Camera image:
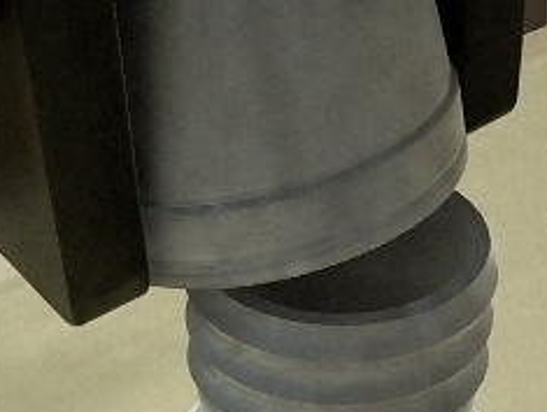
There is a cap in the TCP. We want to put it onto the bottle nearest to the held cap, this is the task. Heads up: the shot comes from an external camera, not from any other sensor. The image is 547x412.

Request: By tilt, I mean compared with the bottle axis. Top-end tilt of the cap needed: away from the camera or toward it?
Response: The top end needs tilting 6° toward the camera.
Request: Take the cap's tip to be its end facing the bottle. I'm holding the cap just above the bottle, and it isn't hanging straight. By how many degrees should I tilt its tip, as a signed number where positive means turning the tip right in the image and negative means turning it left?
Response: -12°
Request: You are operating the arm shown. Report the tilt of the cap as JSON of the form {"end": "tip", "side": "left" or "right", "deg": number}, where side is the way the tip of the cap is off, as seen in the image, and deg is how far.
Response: {"end": "tip", "side": "right", "deg": 12}
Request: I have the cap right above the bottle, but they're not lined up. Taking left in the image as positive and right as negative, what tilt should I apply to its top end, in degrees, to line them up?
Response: -12°
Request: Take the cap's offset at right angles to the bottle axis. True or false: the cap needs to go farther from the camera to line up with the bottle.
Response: False
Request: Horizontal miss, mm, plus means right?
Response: -5.8 mm
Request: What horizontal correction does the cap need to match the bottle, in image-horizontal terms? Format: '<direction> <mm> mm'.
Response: right 5.8 mm
